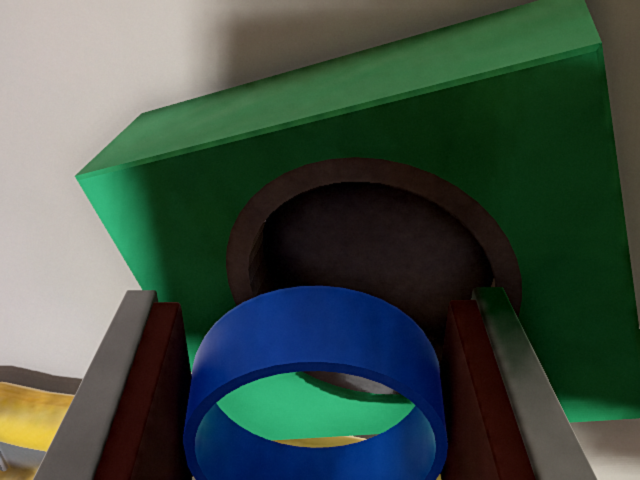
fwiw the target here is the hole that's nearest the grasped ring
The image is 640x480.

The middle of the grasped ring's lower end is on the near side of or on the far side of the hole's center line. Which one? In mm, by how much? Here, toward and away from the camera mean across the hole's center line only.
Far side, 7.7 mm
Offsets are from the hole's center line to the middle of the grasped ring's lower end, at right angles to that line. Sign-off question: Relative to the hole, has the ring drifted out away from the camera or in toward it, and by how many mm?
Out away from the camera, 7.7 mm
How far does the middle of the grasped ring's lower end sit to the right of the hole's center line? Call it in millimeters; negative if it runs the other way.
-3.6
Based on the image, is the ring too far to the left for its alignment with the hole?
Yes
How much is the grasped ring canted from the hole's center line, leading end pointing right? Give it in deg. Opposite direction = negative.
-12
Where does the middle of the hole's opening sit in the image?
[367, 290]
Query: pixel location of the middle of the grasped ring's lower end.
[316, 378]
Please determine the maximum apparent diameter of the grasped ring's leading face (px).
245 px
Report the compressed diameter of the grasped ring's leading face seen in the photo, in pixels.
170 px
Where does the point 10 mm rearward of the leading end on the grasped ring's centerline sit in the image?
[315, 439]
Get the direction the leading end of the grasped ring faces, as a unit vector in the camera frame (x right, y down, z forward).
[0.01, -0.58, 0.81]
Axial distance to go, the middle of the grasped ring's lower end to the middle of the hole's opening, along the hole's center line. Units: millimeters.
11.5 mm
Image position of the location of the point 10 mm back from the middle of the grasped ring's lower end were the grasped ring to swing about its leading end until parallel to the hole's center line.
[298, 437]
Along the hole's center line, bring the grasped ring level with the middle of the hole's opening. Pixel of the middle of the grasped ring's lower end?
[333, 322]
